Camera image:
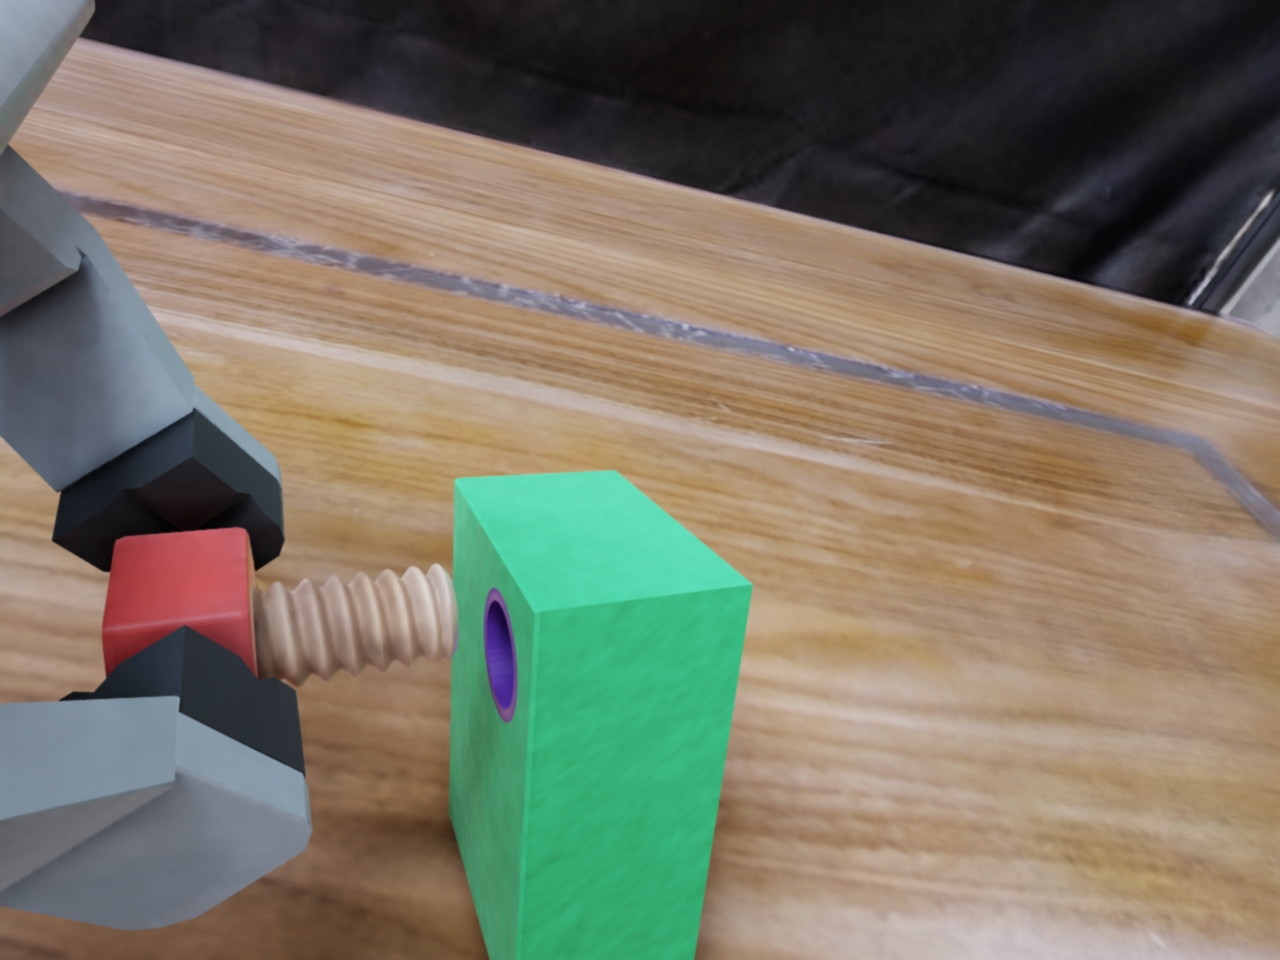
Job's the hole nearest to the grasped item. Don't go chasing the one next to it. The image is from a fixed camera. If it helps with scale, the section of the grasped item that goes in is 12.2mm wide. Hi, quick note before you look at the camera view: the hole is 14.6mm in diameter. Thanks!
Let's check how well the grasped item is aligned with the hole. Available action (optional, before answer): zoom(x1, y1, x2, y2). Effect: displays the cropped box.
zoom(0, 230, 730, 960)
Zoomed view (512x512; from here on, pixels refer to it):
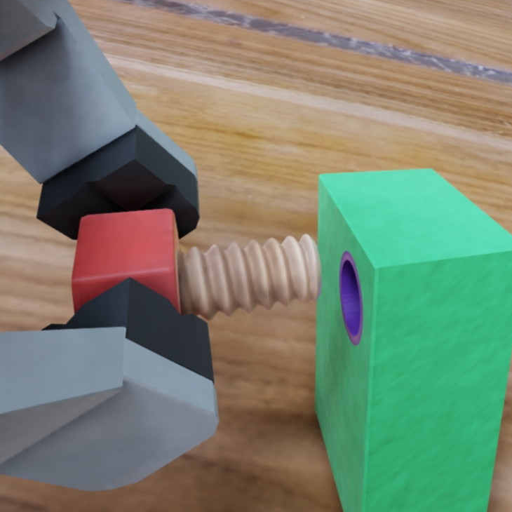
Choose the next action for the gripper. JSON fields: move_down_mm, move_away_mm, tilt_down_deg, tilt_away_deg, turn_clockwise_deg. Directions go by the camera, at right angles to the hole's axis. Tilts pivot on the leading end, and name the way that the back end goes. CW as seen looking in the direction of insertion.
{"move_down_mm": 6.2, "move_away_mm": 7.8, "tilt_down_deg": -1, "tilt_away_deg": 1, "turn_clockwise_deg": 0}
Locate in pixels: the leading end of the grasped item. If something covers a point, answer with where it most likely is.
(315, 267)
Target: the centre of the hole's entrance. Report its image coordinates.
(350, 297)
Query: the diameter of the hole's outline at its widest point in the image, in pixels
77 px
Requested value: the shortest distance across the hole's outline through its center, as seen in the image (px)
17 px
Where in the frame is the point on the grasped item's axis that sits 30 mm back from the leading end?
(116, 295)
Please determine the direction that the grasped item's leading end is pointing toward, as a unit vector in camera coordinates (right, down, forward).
[0.90, -0.07, 0.44]
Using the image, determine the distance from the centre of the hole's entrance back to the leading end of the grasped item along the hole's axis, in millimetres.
7 mm
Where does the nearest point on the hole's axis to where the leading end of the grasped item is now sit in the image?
(311, 303)
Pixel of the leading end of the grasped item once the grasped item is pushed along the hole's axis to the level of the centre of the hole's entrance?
(356, 262)
